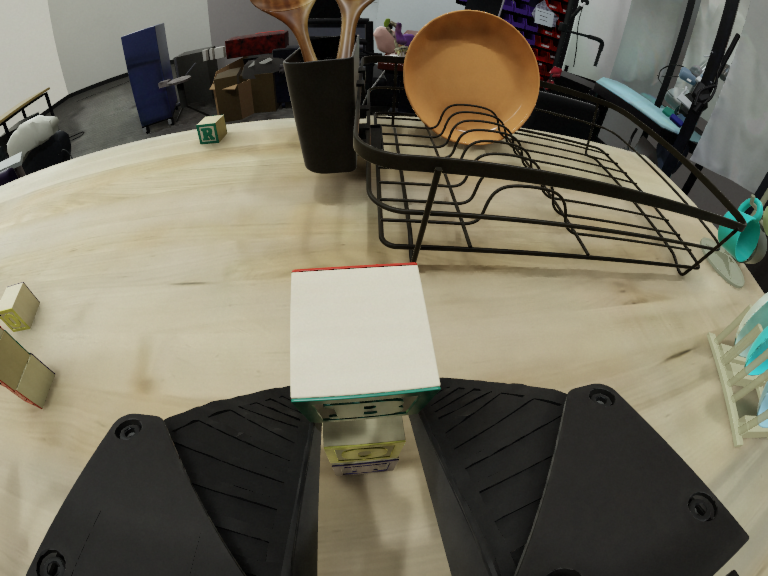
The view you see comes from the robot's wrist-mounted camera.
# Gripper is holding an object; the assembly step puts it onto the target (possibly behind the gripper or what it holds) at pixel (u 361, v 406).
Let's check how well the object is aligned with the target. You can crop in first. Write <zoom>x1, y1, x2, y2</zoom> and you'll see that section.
<zoom>180, 230, 480, 530</zoom>
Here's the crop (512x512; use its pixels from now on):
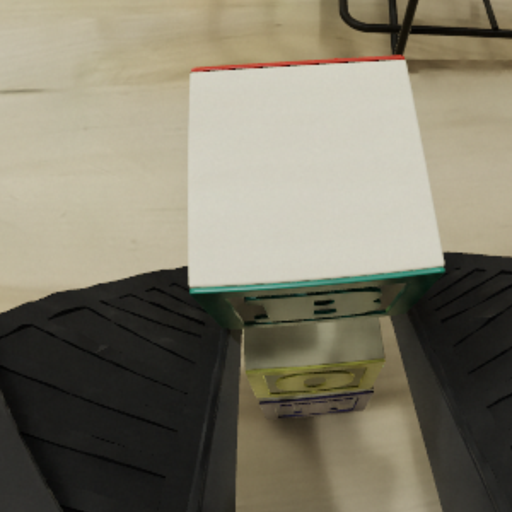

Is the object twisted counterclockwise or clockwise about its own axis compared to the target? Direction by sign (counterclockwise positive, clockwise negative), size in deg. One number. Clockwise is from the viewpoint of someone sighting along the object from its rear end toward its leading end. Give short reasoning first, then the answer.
Across its leading end, its midline runs from (219,240) to (392,227)
Matched to the target, that would run from (219,240) to (392,227)
So it's rolled about 0°
Answer: 0

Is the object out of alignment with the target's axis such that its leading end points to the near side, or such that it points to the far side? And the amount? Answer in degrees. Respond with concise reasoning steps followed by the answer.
If it were straight, the object would be seen about 27° from end-on
It's seen about 17° from end-on
Its rear end leans 27 - 17 = 10° to the near side, so its leading end points to the far side
Answer: 10° to the far side

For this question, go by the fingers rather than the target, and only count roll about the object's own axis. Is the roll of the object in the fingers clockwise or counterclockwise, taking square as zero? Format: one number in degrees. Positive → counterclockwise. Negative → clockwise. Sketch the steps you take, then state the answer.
Across its leading end, its midline runs from (219,240) to (392,227)
Square in the fingers, that would run from (219,239) to (392,229)
So it's rolled about 1° counterclockwise
Answer: +1

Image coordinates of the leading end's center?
(306,235)

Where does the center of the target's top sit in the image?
(309,302)

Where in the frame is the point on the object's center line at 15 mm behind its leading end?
(306,204)

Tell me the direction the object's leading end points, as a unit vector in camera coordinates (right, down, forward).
[-0.07, 0.51, 0.86]

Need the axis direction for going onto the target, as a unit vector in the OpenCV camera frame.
[-0.07, 0.65, 0.76]

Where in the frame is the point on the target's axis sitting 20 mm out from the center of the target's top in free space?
(309,265)

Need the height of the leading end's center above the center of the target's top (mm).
32.5

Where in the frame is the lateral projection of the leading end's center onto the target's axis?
(310,235)

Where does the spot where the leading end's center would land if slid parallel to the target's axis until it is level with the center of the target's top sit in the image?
(305,301)
